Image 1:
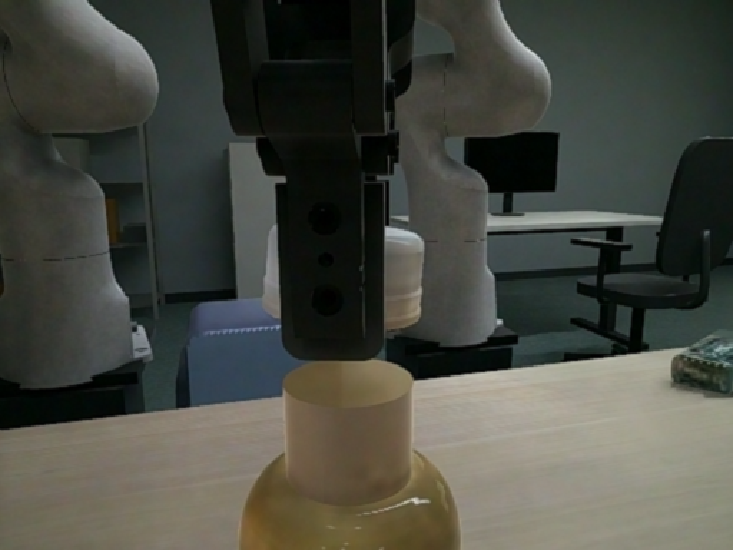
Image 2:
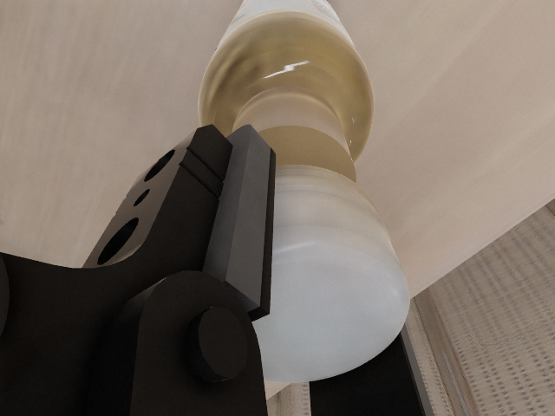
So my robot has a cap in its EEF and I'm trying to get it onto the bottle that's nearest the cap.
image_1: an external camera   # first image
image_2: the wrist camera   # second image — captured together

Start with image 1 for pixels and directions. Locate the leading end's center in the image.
[341, 308]
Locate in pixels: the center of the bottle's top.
[348, 379]
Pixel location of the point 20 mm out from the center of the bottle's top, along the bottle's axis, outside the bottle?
[347, 307]
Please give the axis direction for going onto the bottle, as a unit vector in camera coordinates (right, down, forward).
[0.01, 0.98, 0.19]
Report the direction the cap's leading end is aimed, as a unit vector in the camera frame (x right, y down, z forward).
[-0.08, 0.98, 0.18]
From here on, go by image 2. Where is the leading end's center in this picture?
[288, 246]
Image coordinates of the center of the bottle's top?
[288, 187]
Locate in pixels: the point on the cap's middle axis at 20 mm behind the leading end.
[298, 324]
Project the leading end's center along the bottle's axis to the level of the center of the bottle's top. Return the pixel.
[287, 192]
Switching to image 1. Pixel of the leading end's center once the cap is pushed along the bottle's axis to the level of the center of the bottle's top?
[342, 381]
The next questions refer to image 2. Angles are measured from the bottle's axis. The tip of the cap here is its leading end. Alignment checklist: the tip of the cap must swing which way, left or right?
right
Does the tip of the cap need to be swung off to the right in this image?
Yes.
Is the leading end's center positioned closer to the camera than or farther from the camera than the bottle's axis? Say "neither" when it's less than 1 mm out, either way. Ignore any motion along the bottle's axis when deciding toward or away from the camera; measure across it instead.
farther
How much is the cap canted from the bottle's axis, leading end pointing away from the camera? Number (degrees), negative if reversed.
4
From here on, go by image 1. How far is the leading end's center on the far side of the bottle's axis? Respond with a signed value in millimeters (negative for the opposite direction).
-1.0
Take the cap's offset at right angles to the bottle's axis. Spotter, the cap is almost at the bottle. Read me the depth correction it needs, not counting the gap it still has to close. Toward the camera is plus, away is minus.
-1.0 mm
